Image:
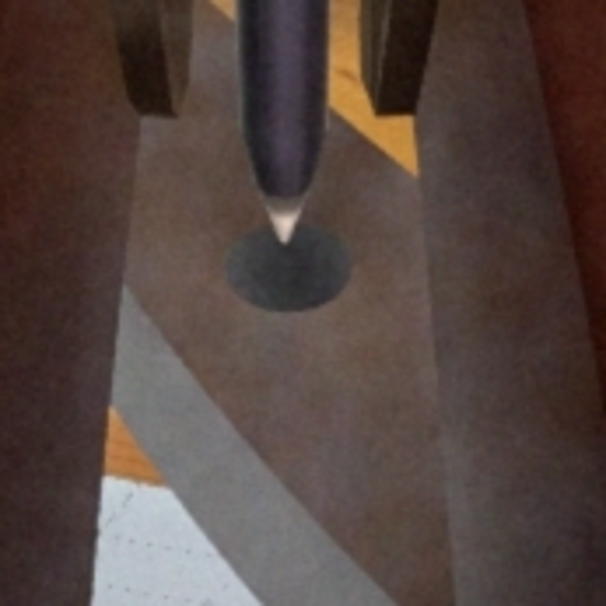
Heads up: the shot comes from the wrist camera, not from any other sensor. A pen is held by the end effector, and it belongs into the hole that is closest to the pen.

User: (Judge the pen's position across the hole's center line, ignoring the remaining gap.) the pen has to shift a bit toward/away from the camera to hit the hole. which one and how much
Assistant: toward, 3 mm
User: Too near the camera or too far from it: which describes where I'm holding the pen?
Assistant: Too far from it.
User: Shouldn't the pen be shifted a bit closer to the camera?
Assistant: Yes
